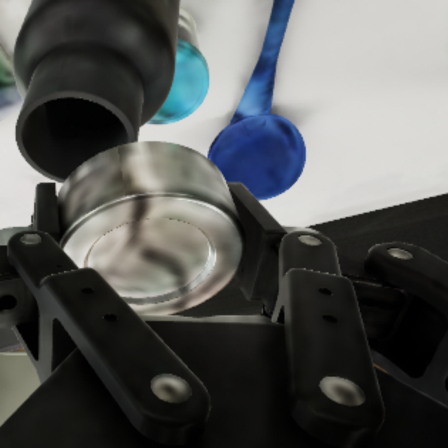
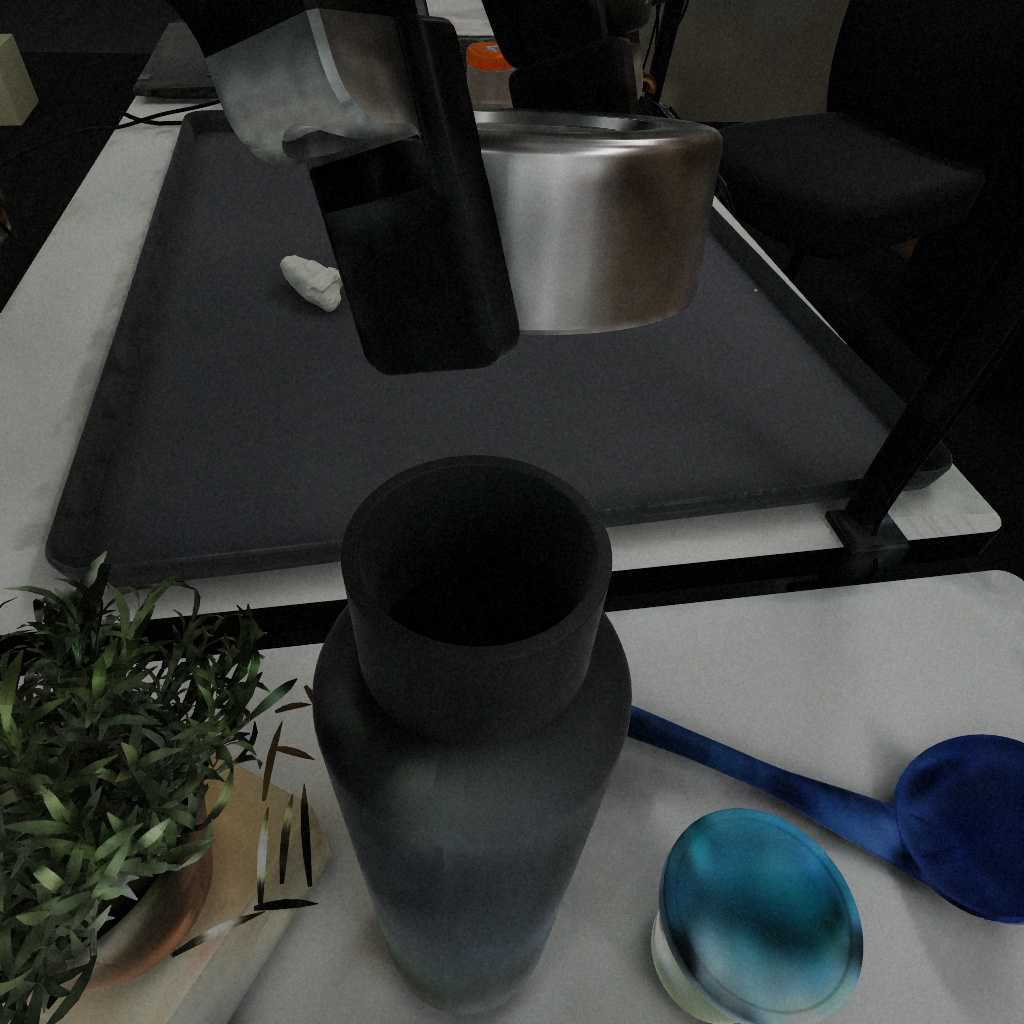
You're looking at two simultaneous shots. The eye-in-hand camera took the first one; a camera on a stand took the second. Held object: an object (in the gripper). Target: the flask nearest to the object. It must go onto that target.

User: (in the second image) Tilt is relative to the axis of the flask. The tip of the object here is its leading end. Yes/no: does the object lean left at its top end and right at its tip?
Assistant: yes
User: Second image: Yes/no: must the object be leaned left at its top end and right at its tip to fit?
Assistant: no
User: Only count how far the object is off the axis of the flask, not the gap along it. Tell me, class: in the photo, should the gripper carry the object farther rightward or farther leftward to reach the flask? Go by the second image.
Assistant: It should carry it farther leftward.
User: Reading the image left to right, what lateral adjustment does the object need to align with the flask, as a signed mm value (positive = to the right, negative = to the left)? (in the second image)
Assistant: -6 mm
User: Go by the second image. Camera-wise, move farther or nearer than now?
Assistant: Nearer
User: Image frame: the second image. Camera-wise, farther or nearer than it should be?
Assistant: Farther
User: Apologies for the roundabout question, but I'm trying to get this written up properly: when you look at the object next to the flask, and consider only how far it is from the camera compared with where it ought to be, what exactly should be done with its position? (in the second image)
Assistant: Move it closer to the camera
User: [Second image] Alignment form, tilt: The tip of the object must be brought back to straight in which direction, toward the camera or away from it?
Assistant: The tip must be brought back 13° away from the camera.
